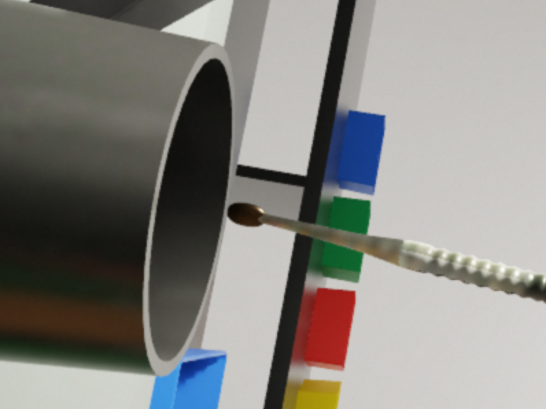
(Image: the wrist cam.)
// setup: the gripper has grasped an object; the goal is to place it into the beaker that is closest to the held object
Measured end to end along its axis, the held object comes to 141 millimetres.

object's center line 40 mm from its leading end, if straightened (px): (513, 255)
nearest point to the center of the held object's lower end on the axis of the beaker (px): (226, 215)
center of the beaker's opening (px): (195, 210)
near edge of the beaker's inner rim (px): (155, 204)
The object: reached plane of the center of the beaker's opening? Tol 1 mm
no
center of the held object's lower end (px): (227, 210)
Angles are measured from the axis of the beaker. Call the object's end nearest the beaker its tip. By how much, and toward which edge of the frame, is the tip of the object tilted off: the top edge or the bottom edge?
5° toward the top edge
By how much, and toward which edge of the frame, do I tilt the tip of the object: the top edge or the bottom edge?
5° toward the bottom edge
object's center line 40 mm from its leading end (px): (509, 281)
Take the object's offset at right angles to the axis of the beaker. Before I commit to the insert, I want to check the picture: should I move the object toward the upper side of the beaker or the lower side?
Move it toward the lower side in the picture.
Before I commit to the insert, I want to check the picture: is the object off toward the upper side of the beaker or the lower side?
It's off toward the upper side in the picture.
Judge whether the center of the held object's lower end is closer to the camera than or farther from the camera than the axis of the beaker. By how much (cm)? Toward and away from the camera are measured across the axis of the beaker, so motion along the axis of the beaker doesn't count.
0.0 cm
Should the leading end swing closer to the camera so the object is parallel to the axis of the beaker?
yes
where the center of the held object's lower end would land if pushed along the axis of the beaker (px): (196, 205)
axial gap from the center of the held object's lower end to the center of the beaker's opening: 0.4 cm
